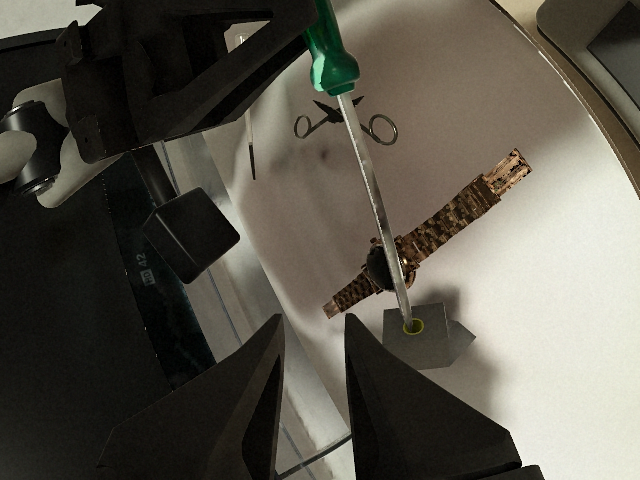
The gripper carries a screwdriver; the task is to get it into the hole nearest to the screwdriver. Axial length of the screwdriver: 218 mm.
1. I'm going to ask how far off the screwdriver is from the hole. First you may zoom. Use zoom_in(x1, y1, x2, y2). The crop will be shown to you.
zoom_in(350, 280, 450, 380)
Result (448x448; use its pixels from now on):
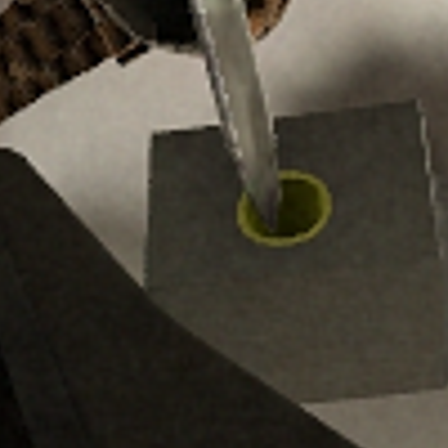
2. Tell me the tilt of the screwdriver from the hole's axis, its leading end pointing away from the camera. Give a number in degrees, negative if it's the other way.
-10
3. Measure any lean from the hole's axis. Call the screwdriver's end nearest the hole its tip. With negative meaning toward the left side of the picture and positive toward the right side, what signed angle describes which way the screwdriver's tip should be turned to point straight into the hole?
-3°
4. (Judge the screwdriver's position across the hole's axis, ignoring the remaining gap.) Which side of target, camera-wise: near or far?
Near.
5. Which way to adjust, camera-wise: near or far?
Far.
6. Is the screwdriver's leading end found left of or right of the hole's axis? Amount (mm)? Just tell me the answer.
left, 2 mm
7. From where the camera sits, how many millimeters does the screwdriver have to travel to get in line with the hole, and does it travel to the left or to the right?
2 mm, to the right
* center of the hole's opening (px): (283, 207)
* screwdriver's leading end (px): (272, 231)
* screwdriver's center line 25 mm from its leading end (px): (230, 59)
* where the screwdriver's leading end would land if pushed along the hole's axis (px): (273, 234)
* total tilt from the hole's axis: 10°
